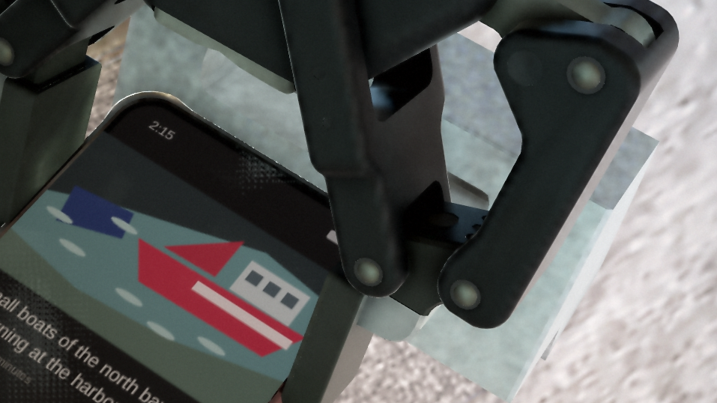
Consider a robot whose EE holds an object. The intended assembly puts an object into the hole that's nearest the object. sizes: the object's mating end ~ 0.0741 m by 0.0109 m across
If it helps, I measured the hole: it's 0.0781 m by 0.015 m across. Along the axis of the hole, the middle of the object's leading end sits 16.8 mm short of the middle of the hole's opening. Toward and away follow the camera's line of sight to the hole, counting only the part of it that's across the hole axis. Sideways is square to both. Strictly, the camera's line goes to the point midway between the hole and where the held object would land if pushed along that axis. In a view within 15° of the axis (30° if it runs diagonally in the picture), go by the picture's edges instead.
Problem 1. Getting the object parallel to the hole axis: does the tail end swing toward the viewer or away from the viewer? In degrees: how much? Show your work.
If it were straight, the object would be seen about 41° from end-on
It's seen about 64° from end-on
Its tail end leans 64 - 41 = 23° away from the viewer, so its leading end points toward the viewer
Final answer: toward, 23 degrees
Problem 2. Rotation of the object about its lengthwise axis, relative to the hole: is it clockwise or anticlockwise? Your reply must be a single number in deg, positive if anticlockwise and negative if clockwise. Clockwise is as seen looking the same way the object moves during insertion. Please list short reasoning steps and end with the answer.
Across its leading end, its midline runs from (164, 95) to (386, 231)
Matched to the hole, that would run from (164, 96) to (386, 230)
So it's rolled about 1° clockwise
Final answer: -1
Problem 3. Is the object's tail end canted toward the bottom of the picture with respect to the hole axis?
yes
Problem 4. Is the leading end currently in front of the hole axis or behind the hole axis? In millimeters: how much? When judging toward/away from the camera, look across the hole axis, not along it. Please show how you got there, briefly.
Leading end at (272, 162), hole at (339, 140)
Gap along the axis ≈ 16.8 mm
Pushed straight in, it lands at (309, 132)
Its miss has a component of 18.0 px away from the viewer
Scale that way ≈ 3.33 px/mm
Offset = 18.0 / 3.33 = 5.4 mm
Final answer: behind, 5.4 mm
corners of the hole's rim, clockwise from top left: (209, 36), (494, 197), (472, 246), (196, 87)
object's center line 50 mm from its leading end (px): (133, 327)
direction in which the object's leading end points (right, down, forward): [0.54, -0.70, 0.47]
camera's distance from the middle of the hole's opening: 30.1 cm
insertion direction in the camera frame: [0.44, -0.44, 0.78]
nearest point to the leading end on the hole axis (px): (303, 170)
